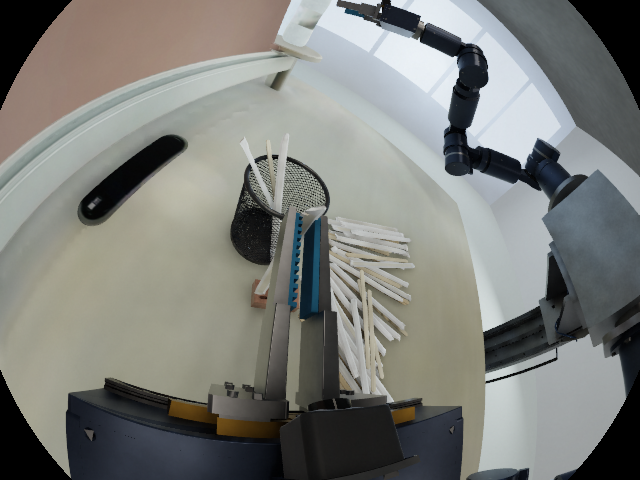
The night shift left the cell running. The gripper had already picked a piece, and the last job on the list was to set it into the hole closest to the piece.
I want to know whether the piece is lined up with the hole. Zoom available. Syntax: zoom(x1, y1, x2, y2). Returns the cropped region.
zoom(210, 230, 310, 330)
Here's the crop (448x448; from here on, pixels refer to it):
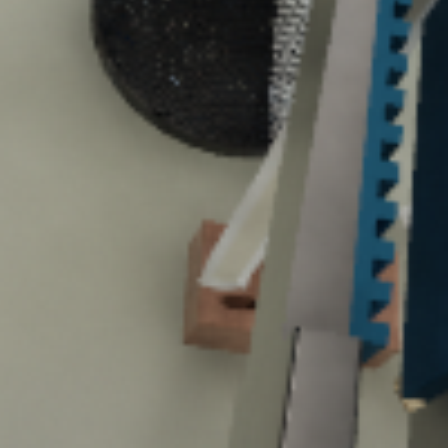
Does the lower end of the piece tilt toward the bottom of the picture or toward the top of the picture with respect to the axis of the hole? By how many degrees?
6° up
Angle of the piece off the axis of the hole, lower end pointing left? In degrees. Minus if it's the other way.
-4
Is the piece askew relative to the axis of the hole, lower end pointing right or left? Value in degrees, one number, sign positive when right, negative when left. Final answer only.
+4
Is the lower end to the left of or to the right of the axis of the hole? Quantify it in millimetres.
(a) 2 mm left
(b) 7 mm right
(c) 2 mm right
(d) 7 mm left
d
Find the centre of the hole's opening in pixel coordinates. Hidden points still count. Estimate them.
(240,302)
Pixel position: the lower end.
(220,284)
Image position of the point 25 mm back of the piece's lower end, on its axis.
(241,252)
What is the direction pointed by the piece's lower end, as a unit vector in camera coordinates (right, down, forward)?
[-0.39, 0.46, 0.80]
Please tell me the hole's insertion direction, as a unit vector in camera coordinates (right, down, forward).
[-0.46, 0.53, 0.71]
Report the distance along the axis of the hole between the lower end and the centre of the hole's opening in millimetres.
10 mm
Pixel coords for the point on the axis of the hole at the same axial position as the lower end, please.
(251,288)
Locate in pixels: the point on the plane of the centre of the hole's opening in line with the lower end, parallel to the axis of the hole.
(210,298)
